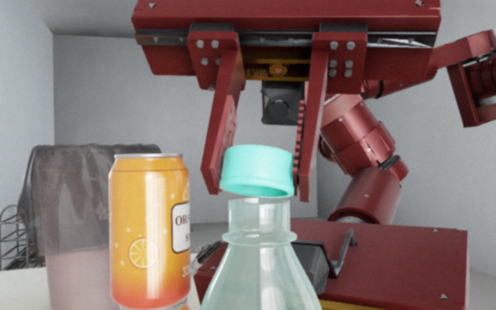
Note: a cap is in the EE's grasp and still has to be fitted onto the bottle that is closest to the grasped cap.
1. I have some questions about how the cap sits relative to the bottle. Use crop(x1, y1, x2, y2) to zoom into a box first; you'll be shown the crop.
crop(220, 120, 360, 260)
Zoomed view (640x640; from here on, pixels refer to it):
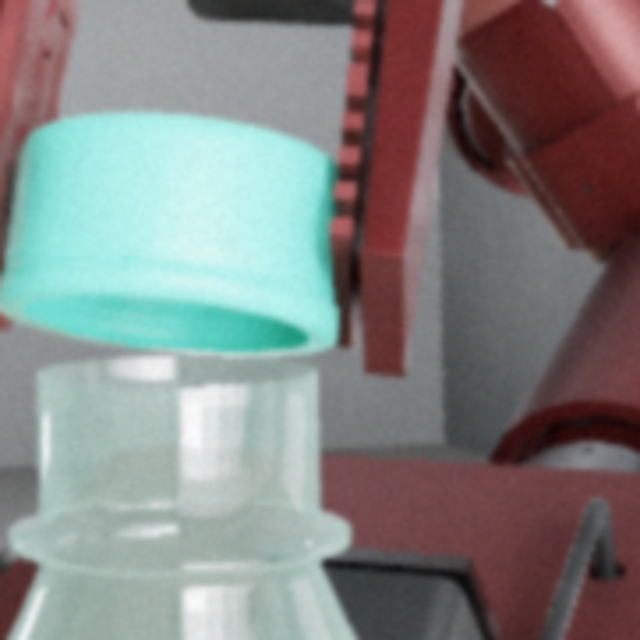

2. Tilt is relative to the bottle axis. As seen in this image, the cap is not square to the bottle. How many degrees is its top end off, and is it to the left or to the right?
7 degrees, to the right

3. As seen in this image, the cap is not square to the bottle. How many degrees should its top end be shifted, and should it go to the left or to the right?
7 degrees, to the left

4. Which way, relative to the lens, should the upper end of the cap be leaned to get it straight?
Toward the lens

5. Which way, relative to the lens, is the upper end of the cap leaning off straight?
Away from the lens
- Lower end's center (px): (165, 325)
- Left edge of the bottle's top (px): (8, 525)
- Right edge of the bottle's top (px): (351, 521)
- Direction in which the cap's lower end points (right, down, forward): [-0.10, 0.96, -0.24]
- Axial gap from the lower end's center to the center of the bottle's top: 20 mm
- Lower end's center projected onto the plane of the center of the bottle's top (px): (169, 527)
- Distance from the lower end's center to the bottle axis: 2 mm
